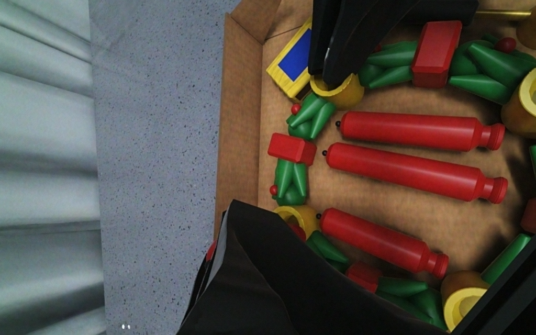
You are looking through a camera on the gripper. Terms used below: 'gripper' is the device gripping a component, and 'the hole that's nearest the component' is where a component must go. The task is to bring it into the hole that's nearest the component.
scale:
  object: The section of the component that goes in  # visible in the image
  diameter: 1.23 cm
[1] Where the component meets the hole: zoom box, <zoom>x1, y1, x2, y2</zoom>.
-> <zoom>240, 190, 350, 300</zoom>
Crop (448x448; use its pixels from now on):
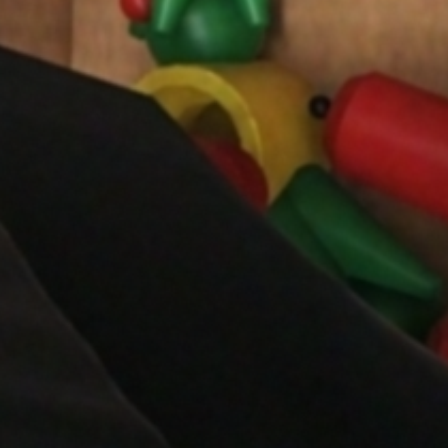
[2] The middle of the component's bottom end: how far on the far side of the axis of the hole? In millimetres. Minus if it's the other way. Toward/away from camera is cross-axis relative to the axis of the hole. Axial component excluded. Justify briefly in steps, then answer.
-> Leading end at [229, 189], hole at [180, 152]
Gap along the axis ≈ 9.2 mm
Pushed straight in, it lands at [260, 180]
Its miss has a component of 70.5 px nearer to the camera
Scale that way ≈ 6.58 px/mm
Offset = 70.5 / 6.58 = 10.7 mm
Final answer: -10.7
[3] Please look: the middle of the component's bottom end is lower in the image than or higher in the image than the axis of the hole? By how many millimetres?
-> lower, 5.9 mm
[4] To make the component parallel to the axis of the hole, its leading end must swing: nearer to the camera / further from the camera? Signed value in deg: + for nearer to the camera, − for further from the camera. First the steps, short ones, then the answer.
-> If it were straight, the component would be seen about 28° from end-on
It's seen about 31° from end-on
Its tail end leans 31 - 28 = 3° further from the camera, so its leading end points nearer to the camera
Final answer: -3
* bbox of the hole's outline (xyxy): [124, 84, 241, 221]
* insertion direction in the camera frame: [0.54, 0.11, 0.83]
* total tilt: 3°
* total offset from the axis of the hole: 12.2 mm
